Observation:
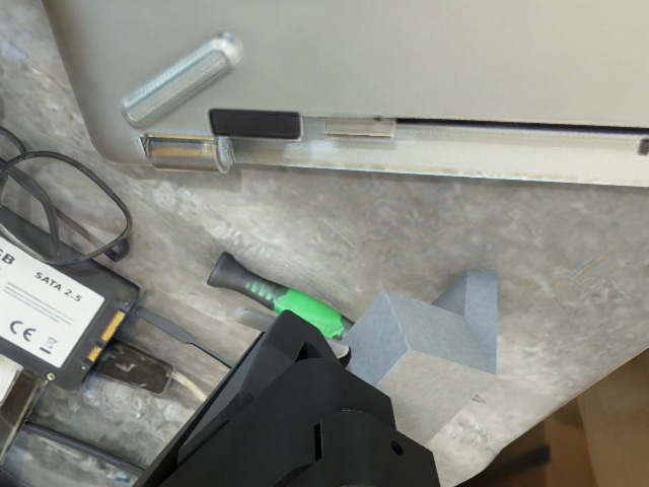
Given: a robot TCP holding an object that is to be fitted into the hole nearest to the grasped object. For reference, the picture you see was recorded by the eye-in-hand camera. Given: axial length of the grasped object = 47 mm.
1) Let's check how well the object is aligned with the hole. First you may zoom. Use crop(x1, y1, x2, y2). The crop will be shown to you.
crop(300, 310, 410, 420)
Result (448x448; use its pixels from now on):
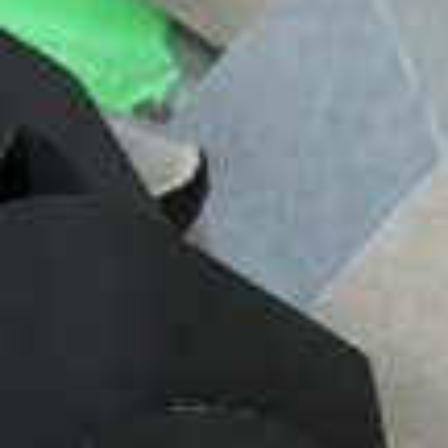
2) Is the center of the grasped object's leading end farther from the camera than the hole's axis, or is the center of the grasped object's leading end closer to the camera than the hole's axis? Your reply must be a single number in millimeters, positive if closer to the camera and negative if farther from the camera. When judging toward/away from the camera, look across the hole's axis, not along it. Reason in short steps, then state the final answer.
Leading end at [189, 176], hole at [174, 212]
Gap along the axis ≈ 2.5 mm
Pushed straight in, it lands at [214, 183]
Its miss has a component of 31.8 px closer to the camera
Scale that way ≈ 6.71 px/mm
Offset = 31.8 / 6.71 = 4.7 mm
Answer: +4.7
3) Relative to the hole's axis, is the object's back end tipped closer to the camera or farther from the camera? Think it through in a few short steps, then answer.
Leading end at [189, 176]
10 mm back along its center line: [103, 144]
If it were straight, that would be at [89, 148]
The difference has a component of 11.3 px closer to the camera
At about 6.54 px/mm, that's 11.3 / 6.54 = 1.7 mm
Its back end leans asin(1.7 / 10) = 10° that way, so its leading end points farther from the camera
Answer: Closer
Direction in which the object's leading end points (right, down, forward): [0.71, 0.36, 0.61]
